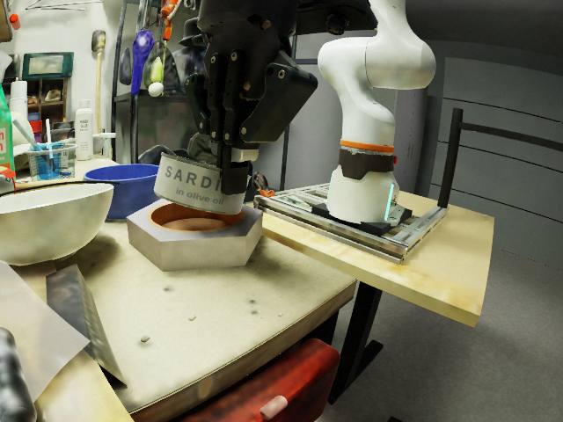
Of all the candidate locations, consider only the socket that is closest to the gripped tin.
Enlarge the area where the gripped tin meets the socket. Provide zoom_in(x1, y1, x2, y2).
zoom_in(120, 130, 290, 300)
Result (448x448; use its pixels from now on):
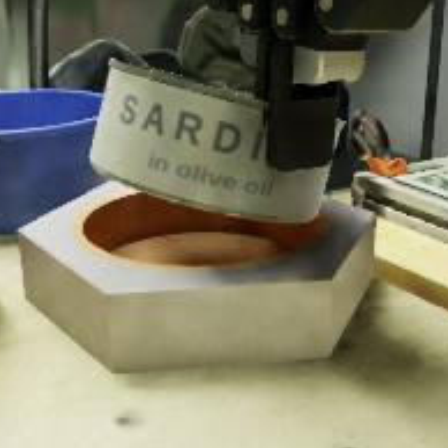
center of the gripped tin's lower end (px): x=202, y=189
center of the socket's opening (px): x=200, y=219
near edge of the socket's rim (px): x=201, y=266
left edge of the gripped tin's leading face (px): x=90, y=161
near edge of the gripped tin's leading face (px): x=207, y=211
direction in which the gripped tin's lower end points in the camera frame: [-0.28, 0.96, 0.10]
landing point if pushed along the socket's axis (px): x=203, y=219

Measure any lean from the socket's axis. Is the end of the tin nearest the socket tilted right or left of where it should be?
left

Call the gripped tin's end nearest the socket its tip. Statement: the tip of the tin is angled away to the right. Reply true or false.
false

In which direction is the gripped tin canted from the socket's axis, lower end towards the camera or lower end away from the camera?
towards

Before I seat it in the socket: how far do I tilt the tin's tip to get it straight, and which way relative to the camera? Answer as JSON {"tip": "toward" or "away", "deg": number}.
{"tip": "away", "deg": 8}

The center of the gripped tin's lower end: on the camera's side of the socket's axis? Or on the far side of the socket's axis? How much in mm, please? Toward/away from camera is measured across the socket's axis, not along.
Hard to tell from this view: somewhere between 6.0 mm to the camera's side and 5.0 mm to the far side. A closer look or another angle would help.
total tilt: 16°
